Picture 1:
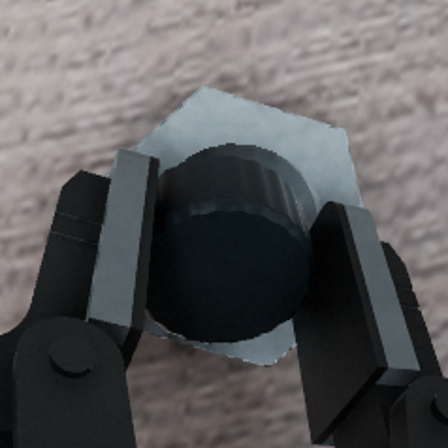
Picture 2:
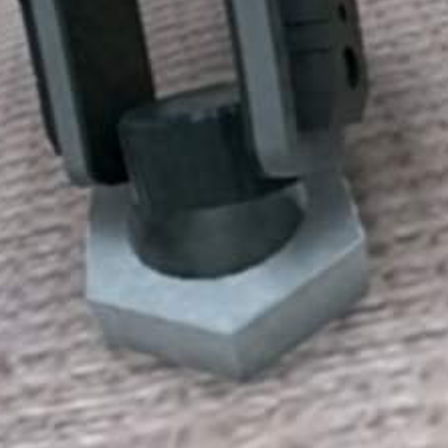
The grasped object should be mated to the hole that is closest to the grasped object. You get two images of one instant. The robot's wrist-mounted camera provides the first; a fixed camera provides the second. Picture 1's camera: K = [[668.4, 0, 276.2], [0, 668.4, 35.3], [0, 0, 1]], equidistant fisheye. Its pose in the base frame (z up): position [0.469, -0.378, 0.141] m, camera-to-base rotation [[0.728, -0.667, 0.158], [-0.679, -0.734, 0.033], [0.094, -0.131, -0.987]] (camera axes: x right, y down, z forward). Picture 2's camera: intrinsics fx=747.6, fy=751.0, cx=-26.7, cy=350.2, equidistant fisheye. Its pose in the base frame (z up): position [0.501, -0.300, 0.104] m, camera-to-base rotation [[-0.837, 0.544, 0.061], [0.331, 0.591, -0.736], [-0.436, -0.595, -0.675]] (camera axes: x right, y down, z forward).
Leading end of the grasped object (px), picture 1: (217, 230)
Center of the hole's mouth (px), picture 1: (236, 232)
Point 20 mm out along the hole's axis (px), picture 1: (240, 251)
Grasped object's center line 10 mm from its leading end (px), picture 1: (221, 263)
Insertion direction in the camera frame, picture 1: [-0.09, 0.13, 0.99]
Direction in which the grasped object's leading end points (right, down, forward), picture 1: [-0.14, -0.30, 0.94]
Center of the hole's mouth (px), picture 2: (214, 209)
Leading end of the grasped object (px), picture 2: (222, 181)
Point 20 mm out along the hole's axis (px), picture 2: (186, 124)
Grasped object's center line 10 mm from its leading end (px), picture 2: (210, 126)
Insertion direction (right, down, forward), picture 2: [0.44, 0.60, 0.67]
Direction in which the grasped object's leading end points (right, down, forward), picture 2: [0.30, 0.88, 0.37]
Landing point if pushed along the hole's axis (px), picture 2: (232, 214)
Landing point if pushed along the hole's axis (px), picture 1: (217, 224)
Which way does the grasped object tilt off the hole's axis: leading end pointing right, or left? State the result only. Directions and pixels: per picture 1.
Left
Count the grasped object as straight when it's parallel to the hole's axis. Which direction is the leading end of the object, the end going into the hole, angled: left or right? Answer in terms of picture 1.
left
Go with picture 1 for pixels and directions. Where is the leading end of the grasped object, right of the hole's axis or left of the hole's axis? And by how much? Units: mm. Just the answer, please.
3.7 mm left
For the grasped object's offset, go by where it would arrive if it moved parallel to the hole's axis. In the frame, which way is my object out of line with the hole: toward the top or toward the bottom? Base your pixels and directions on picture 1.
top
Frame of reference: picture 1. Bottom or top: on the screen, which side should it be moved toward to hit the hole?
bottom
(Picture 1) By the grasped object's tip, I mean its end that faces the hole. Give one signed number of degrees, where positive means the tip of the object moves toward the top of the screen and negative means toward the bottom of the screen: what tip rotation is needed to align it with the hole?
-25.0
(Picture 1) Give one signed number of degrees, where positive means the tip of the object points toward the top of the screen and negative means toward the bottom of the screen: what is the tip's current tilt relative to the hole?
25.0
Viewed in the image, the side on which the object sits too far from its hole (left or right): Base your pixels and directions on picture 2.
Right
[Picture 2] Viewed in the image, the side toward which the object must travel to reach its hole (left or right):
Left
